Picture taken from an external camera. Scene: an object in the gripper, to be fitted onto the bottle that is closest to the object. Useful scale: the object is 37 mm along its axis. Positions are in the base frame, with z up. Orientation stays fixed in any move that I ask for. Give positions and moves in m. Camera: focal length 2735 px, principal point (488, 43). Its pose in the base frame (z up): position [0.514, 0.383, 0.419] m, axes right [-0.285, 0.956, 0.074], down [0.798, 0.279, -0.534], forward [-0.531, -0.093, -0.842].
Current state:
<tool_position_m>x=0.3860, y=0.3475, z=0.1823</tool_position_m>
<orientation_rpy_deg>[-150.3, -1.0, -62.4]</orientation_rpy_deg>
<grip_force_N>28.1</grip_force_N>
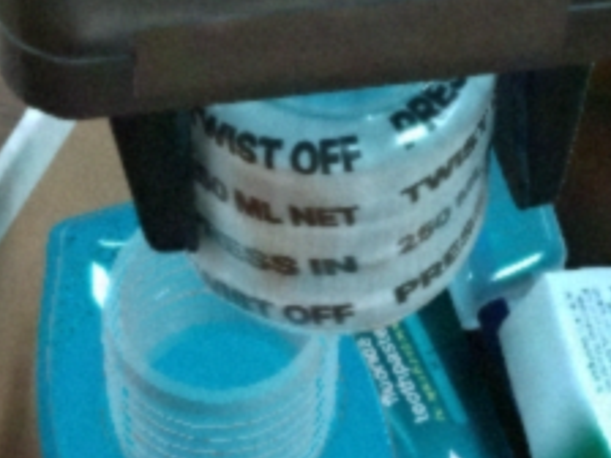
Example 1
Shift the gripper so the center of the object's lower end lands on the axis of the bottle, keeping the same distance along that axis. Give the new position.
x=0.3979, y=0.3401, z=0.1823
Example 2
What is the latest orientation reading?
[-150.3, -1.0, -62.4]
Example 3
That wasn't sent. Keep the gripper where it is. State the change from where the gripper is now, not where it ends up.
x=0.0000, y=0.0000, z=0.0000
